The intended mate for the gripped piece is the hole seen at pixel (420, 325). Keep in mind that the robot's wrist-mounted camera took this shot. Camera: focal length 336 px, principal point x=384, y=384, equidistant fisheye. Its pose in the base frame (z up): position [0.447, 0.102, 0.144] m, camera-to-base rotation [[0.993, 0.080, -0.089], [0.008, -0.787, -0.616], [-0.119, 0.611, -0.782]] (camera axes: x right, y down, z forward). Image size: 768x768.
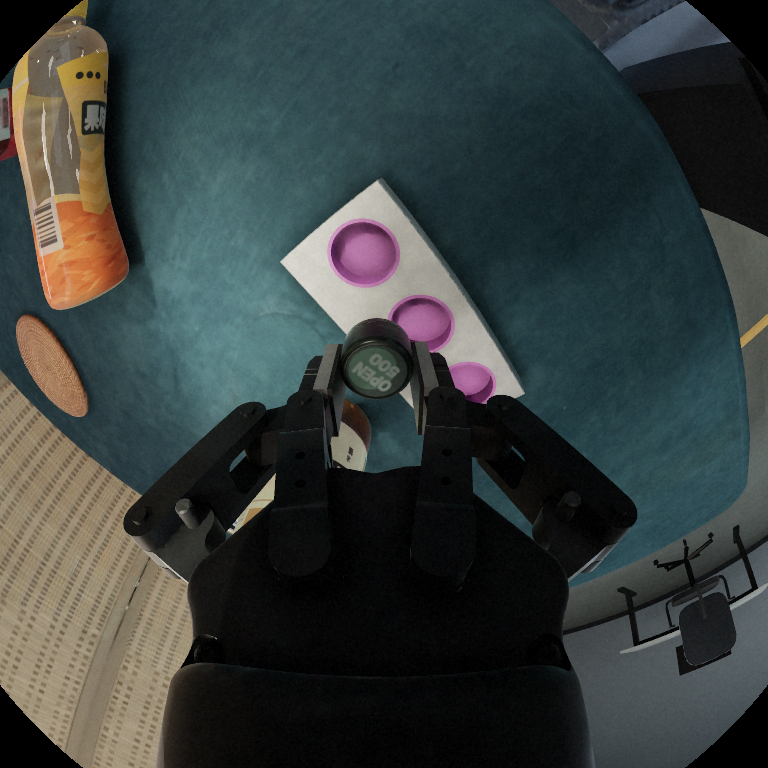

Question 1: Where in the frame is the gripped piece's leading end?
x=377, y=348

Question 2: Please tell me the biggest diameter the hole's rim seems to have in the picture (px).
61 px

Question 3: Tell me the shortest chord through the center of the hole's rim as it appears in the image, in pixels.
53 px

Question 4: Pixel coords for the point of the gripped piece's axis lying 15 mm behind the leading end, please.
x=376, y=366

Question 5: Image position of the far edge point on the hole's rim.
x=416, y=351

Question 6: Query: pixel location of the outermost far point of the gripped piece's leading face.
x=374, y=376

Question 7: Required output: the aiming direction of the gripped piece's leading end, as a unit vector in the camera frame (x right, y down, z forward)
[-0.01, -0.58, 0.82]

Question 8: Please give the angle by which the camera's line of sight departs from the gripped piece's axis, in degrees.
29 degrees

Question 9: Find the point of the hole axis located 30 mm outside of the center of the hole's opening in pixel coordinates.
x=419, y=356

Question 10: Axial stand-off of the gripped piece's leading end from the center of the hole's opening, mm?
35.6 mm

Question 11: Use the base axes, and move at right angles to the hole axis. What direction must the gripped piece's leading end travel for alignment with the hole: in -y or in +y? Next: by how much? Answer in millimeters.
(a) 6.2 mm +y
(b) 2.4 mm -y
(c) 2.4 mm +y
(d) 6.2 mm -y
d

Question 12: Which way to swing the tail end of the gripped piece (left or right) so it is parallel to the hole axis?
left

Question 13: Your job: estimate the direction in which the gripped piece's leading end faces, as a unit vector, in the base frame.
[-0.13, -0.05, -0.99]

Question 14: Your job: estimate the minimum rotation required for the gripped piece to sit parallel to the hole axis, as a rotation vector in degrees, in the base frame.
[3, -7, 0]

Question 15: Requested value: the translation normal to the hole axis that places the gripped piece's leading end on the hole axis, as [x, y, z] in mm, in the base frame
[18.7, -6.2, 0.0]

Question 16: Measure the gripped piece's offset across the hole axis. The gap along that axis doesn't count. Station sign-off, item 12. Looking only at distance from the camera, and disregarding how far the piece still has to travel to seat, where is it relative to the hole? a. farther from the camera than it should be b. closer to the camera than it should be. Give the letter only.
b

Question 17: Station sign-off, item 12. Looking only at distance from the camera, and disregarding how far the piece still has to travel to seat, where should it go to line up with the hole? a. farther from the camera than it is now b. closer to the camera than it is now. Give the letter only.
a

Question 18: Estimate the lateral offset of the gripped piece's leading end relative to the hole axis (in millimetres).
19.7 mm
